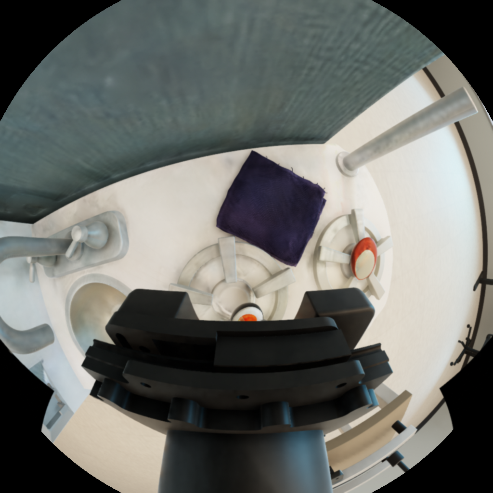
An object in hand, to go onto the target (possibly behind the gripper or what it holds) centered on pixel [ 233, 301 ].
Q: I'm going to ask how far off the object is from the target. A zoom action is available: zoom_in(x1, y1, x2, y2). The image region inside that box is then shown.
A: zoom_in(200, 260, 300, 360)
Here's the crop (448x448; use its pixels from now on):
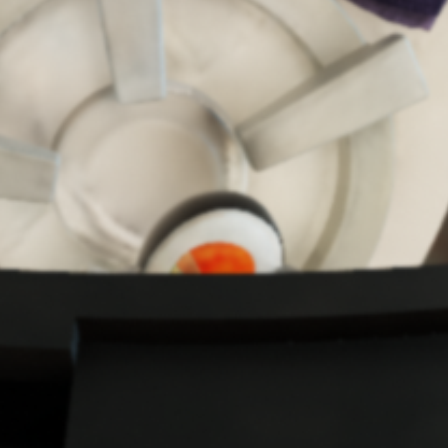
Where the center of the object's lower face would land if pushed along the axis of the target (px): (188, 219)

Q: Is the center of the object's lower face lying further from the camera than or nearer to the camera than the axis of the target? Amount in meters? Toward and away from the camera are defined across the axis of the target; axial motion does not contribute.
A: Further, 0.011 m
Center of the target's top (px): (151, 186)

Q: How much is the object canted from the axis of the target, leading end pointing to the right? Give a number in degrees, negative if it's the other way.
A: 0
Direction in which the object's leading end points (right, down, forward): [-0.09, 0.16, 0.98]
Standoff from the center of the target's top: 0.029 m

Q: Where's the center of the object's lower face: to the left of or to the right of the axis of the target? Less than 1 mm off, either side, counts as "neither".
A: Right

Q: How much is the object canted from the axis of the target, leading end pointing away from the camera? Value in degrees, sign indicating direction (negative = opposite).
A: 10

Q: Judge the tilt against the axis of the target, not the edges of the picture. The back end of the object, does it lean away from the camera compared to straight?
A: No
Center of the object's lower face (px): (205, 262)
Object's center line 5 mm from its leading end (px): (207, 267)
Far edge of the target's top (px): (172, 249)
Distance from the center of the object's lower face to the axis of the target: 0.013 m
